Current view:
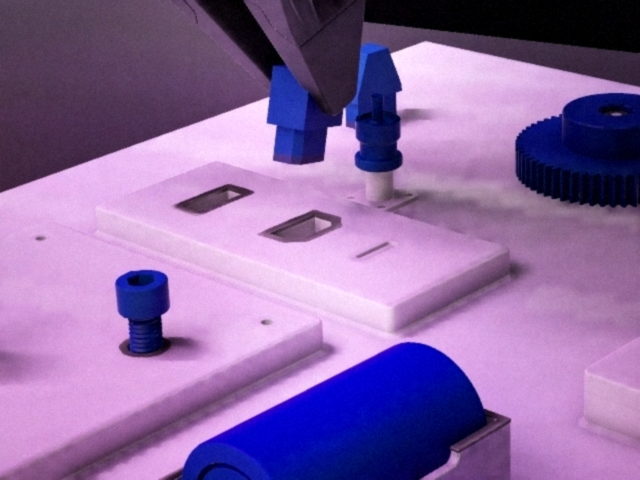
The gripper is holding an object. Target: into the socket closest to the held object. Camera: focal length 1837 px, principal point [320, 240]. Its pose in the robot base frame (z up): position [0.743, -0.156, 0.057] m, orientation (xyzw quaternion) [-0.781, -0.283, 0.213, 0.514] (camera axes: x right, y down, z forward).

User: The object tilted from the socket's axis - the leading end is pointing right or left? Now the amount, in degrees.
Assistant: Left, 9.3 deg
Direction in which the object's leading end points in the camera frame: [-0.12, 0.97, 0.21]
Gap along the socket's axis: 19 mm

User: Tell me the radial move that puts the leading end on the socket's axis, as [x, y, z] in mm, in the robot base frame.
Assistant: [1.5, -1.0, 0.0]

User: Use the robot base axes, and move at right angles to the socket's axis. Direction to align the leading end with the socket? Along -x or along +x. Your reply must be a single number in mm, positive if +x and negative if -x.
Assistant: +2

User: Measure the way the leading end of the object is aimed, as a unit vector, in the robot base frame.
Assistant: [0.00, -0.24, -0.97]
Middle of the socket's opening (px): [304, 227]
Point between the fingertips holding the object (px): [315, 103]

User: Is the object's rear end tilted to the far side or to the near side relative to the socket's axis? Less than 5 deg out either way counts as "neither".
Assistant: Far side

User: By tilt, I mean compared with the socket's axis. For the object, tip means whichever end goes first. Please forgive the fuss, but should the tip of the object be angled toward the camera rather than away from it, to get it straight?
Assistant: No

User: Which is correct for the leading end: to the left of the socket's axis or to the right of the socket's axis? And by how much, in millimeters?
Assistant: 0 mm
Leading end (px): [300, 160]
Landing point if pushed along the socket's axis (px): [303, 225]

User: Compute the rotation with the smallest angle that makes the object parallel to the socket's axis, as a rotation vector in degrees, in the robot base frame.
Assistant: [14, 0, 0]

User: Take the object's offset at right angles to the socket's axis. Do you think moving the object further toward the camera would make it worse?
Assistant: No

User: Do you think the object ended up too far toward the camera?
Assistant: No
